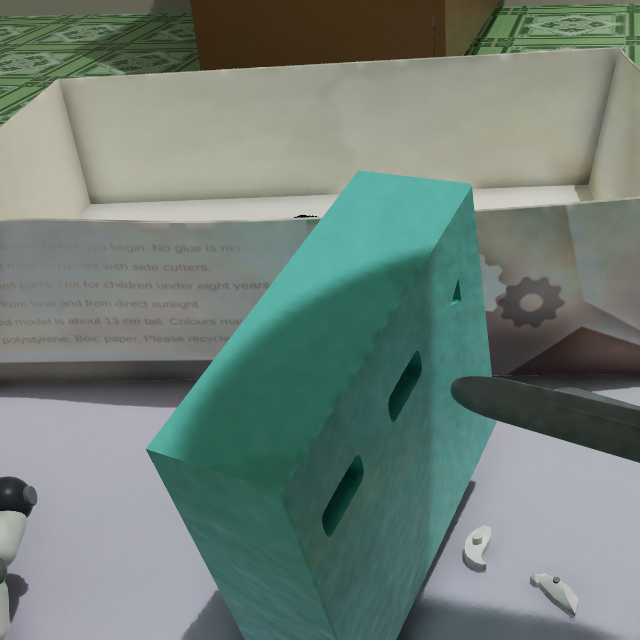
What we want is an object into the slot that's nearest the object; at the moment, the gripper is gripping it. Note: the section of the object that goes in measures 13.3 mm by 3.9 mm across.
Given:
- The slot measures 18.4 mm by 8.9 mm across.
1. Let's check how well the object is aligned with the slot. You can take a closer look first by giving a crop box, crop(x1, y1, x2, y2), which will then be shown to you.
crop(270, 170, 640, 540)
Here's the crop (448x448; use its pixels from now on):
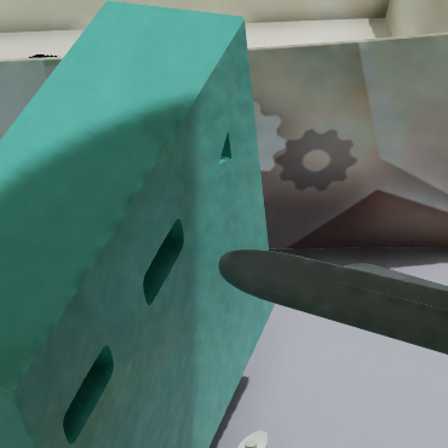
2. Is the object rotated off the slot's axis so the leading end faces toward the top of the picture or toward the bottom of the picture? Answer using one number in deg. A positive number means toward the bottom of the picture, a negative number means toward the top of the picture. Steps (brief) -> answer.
Leading end at [219, 261]
30 mm back along its center line: [382, 304]
If it were straight, that would be at [383, 299]
The difference has a component of 5.2 px toward the bottom of the picture
At about 5.83 px/mm, that's 5.2 / 5.83 = 0.9 mm
Its back end leans asin(0.9 / 30) = 2° that way, so its leading end points toward the top of the picture
Answer: -2
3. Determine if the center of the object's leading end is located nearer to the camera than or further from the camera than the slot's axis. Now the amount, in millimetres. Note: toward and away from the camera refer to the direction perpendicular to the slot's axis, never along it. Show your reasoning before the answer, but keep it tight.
Leading end at [219, 261], slot at [164, 261]
Gap along the axis ≈ 12.6 mm
Pushed straight in, it lands at [157, 247]
Its miss has a component of 9.7 px nearer to the camera
Scale that way ≈ 1.93 px/mm
Offset = 9.7 / 1.93 = 5.0 mm
Answer: 5.0 mm nearer
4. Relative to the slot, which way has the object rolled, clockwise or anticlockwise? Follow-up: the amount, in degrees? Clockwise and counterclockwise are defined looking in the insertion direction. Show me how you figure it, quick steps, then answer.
Across its leading end, its midline runs from [219, 269] to [219, 253]
Matched to the slot, that would run from [220, 268] to [218, 255]
So it's rolled about 15° clockwise
Answer: 15° clockwise
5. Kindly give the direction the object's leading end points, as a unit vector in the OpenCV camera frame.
[-0.87, -0.21, 0.44]
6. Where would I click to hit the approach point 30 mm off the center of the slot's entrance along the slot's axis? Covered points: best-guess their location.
[315, 296]
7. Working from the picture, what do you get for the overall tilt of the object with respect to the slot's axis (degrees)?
2
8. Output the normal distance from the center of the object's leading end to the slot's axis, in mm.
5.5
